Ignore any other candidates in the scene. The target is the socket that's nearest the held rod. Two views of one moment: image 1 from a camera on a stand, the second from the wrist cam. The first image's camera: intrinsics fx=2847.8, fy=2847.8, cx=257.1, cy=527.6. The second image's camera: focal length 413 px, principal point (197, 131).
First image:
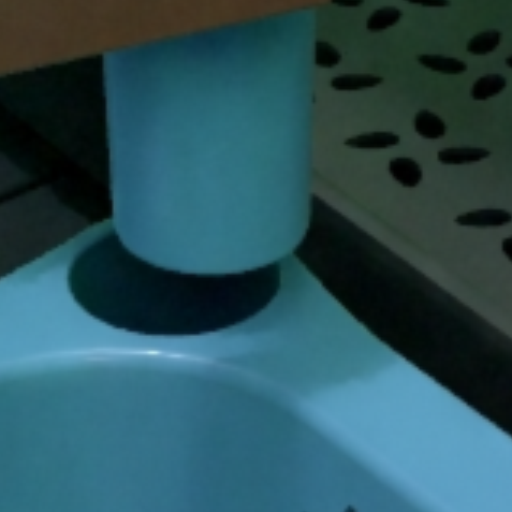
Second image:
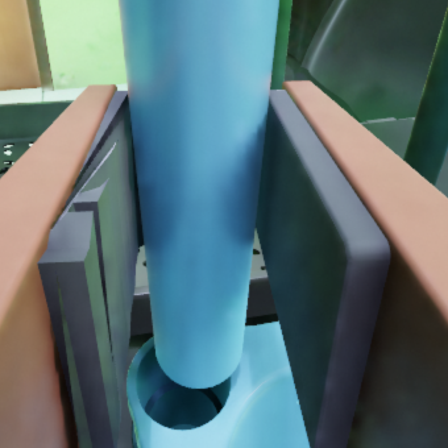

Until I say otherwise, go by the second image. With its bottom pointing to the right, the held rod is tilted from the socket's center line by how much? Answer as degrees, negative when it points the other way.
1

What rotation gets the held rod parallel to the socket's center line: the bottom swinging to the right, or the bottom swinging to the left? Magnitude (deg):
1 degree left

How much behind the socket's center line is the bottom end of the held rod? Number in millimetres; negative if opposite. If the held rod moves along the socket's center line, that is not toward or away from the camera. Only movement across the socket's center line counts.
2.5

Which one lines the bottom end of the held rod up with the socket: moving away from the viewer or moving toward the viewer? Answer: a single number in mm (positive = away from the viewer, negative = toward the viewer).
-2.5
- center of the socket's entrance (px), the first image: (174, 273)
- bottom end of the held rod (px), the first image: (212, 230)
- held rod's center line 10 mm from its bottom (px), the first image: (210, 132)
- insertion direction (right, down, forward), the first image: [0.00, 0.78, 0.63]
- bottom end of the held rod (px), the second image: (198, 347)
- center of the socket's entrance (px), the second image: (183, 376)
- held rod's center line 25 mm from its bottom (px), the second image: (198, 258)
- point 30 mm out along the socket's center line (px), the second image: (183, 272)
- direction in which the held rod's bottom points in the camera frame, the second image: [0.00, 0.88, 0.48]
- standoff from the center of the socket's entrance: 5.7 mm
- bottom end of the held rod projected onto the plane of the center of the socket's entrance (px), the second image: (198, 364)
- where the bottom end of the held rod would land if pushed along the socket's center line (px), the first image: (213, 283)

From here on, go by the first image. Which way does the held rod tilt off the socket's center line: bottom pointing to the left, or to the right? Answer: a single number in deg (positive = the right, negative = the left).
0
